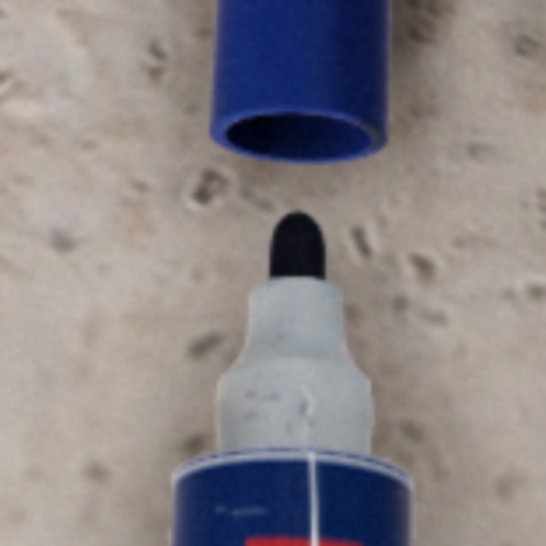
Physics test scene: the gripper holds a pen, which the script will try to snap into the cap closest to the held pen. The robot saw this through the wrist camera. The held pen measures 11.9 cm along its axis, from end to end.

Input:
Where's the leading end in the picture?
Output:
(298, 213)
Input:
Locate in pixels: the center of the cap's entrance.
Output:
(298, 138)
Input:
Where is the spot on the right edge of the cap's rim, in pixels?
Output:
(370, 142)
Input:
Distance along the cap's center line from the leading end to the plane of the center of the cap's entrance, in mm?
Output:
8.7 mm
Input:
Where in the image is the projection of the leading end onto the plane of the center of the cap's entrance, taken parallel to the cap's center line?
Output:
(301, 118)
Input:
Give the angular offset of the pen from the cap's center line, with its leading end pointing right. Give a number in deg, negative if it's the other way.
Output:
-1
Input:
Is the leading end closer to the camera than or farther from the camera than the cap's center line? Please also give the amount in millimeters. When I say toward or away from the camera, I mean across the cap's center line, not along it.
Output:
Closer, 5.1 mm
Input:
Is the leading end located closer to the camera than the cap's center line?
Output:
Yes
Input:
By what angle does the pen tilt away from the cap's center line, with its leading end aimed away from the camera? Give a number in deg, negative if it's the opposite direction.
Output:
14
